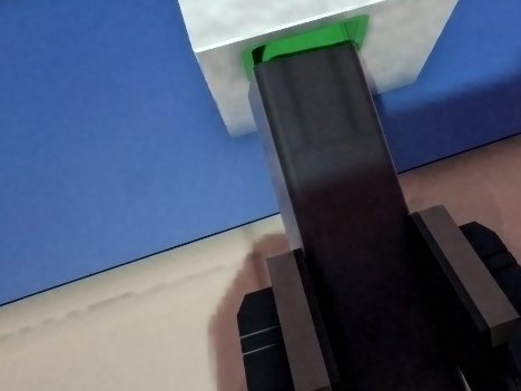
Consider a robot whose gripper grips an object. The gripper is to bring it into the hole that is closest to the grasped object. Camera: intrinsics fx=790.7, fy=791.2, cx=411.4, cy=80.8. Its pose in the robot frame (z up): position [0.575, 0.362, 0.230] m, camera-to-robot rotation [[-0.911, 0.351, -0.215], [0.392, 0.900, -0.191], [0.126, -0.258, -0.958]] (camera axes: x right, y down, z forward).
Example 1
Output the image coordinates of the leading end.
[299, 70]
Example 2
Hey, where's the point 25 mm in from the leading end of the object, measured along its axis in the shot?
[334, 184]
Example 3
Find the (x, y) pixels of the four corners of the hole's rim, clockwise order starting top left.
[250, 48], [360, 18], [353, 51], [256, 79]
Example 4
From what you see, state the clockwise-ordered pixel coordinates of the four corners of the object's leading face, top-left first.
[252, 63], [356, 40], [340, 77], [246, 98]
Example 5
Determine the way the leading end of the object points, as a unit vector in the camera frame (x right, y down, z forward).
[-0.31, -0.91, 0.26]
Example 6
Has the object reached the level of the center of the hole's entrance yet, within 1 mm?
no
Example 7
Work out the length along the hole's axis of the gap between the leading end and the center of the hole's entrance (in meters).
0.0039 m
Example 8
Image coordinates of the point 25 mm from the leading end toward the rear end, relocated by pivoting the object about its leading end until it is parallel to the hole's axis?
[336, 184]
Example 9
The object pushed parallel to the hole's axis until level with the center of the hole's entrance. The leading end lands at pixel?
[294, 53]
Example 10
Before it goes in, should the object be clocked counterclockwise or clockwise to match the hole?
counterclockwise
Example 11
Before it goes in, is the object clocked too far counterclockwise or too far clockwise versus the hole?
clockwise
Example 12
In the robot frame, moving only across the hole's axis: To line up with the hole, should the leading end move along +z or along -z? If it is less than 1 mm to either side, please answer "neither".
neither
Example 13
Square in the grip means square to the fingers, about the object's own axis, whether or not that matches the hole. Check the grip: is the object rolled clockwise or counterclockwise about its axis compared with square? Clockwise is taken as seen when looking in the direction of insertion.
clockwise
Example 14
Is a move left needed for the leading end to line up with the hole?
no
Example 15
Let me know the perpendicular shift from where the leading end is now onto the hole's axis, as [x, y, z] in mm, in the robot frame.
[-2.5, 0.2, 0.2]
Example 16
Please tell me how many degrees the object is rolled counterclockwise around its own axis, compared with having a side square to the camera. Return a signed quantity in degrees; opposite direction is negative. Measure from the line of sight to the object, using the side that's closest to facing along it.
-12
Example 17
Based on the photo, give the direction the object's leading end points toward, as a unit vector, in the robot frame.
[-0.09, -0.99, -0.05]
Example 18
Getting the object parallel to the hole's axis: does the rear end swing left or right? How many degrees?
right, 1 degree
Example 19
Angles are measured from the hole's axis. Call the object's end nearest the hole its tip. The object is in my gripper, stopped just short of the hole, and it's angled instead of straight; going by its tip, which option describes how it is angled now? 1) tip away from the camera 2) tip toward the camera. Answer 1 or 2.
1
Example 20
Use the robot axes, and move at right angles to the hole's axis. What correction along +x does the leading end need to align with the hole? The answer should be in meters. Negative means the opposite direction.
-0.0025
